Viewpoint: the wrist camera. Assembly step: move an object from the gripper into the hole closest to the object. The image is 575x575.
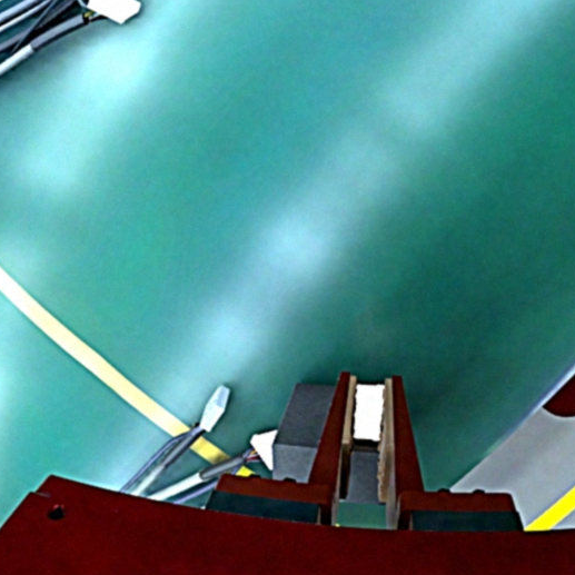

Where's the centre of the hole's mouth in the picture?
[371, 440]
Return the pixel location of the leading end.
[366, 435]
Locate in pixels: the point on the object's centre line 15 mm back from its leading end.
[369, 401]
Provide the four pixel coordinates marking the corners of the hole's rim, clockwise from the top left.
[355, 434], [388, 436], [388, 447], [354, 445]
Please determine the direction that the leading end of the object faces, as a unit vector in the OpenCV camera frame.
[-0.07, 0.93, 0.36]
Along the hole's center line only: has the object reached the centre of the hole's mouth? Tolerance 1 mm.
Yes
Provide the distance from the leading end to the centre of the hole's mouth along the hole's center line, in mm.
1
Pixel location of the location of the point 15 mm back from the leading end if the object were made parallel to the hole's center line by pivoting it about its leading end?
[369, 400]
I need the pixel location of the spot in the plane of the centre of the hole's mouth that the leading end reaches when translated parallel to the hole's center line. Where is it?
[366, 437]
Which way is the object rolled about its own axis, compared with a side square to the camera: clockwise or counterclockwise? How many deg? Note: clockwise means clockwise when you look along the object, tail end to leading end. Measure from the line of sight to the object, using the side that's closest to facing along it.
1.7° counterclockwise
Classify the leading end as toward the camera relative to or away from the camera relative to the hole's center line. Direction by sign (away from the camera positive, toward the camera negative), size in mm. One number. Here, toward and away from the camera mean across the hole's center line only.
2
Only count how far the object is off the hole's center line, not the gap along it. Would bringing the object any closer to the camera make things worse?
No
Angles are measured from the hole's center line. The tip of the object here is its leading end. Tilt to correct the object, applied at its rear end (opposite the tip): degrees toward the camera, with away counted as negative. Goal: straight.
-3.9°
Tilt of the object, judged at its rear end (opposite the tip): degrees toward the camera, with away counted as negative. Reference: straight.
3.9°
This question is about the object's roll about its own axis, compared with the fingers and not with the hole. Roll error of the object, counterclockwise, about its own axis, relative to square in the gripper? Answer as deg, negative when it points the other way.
0.7
